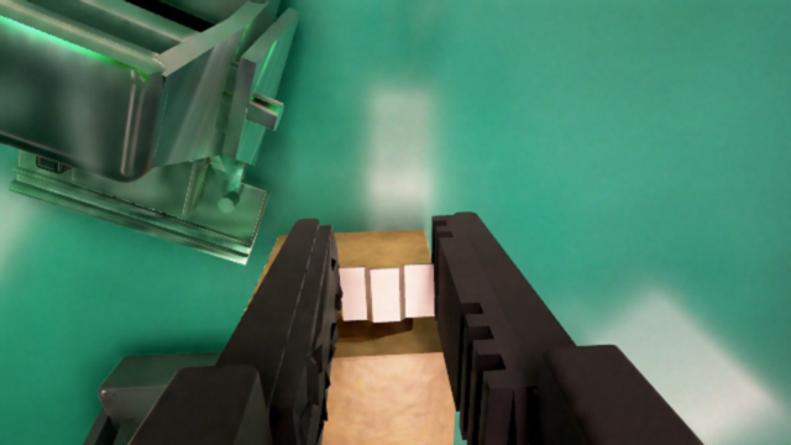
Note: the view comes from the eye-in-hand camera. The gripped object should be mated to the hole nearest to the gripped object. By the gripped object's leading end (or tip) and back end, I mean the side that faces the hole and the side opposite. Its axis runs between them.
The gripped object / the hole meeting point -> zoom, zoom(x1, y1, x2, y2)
zoom(240, 85, 600, 445)
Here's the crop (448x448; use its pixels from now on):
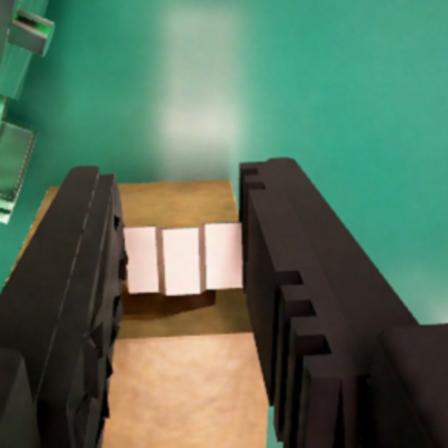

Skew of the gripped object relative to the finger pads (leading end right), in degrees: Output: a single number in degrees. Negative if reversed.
0

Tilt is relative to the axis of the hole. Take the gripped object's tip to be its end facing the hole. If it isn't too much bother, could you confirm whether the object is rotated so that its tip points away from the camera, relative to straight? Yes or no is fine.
No

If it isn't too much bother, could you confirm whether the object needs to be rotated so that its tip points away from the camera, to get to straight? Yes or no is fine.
Yes

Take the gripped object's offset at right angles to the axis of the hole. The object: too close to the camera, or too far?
Too close

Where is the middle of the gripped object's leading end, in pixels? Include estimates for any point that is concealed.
[188, 287]

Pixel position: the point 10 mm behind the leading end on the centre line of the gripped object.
[185, 224]

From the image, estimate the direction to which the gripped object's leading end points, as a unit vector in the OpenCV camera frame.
[0.03, 0.92, 0.38]

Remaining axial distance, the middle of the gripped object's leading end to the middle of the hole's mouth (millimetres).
4.3 mm

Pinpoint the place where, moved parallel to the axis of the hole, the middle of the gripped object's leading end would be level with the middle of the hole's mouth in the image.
[188, 312]

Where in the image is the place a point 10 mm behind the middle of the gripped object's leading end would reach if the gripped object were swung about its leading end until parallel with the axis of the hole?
[186, 225]
